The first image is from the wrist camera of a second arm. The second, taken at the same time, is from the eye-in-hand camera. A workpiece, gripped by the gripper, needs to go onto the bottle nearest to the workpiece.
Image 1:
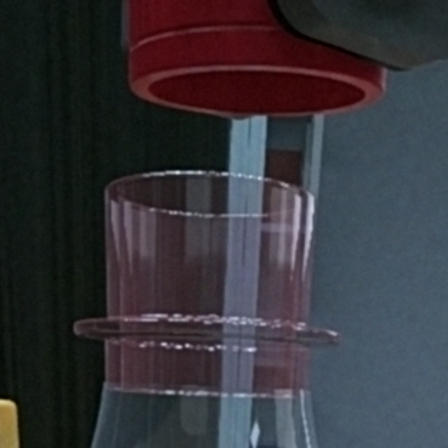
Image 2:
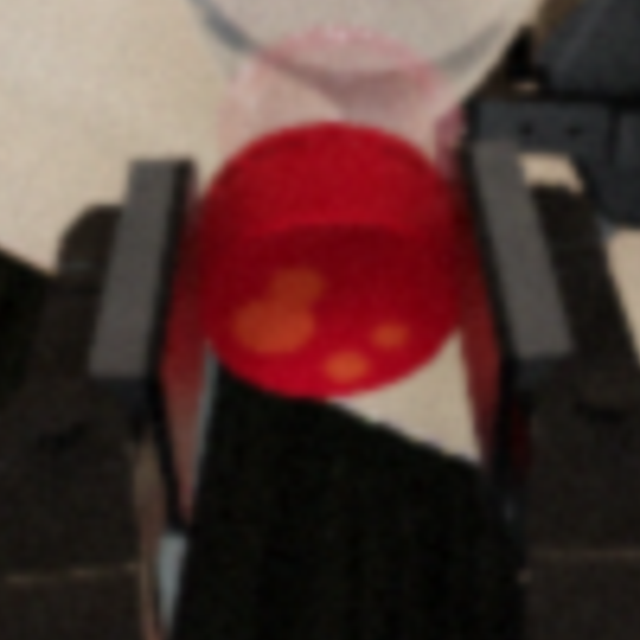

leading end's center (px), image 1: (256, 94)
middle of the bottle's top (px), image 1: (211, 195)
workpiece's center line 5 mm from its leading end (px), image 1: (258, 39)
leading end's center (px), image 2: (326, 220)
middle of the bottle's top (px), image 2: (333, 201)
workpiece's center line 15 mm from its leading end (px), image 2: (331, 313)
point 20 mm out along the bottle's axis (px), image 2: (326, 309)
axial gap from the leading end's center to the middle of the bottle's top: 11 mm
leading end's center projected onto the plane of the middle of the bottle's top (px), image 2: (330, 165)
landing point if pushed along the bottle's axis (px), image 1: (251, 202)
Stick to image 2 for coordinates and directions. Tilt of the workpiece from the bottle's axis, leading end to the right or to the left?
left
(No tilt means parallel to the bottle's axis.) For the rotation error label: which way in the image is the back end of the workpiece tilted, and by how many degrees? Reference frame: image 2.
Right, 5°
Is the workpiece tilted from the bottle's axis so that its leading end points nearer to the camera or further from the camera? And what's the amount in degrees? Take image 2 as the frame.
nearer, 4°
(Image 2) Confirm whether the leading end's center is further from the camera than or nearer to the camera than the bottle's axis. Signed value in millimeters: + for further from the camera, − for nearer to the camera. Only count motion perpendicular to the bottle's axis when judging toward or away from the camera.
-6
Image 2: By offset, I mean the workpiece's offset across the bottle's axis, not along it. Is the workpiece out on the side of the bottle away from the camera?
No
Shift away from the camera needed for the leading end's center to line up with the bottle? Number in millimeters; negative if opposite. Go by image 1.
-3
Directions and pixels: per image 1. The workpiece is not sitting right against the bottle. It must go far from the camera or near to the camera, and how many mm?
Near to the camera, by 3 mm.
